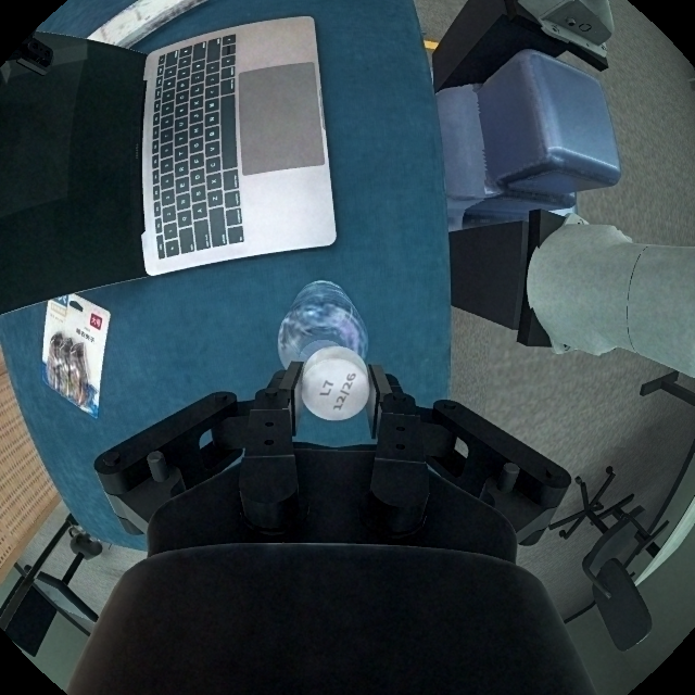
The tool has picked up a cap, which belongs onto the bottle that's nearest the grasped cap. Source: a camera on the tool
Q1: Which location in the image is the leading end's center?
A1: (335, 376)
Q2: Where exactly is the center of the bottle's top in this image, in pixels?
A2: (323, 364)
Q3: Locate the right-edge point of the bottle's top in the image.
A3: (348, 361)
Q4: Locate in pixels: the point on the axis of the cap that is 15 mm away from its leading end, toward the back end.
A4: (335, 389)
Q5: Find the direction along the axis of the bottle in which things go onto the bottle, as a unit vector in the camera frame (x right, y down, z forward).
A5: [-0.09, -0.28, 0.96]
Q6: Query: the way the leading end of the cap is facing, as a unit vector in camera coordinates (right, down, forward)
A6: [-0.03, -0.31, 0.95]
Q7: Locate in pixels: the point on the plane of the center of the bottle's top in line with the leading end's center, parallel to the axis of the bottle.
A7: (334, 372)
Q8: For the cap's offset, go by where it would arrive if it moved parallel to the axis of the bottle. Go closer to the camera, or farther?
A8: Closer.
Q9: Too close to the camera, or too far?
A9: Too far.
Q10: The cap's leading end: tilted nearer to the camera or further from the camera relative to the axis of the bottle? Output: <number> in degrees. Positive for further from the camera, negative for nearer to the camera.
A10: -2
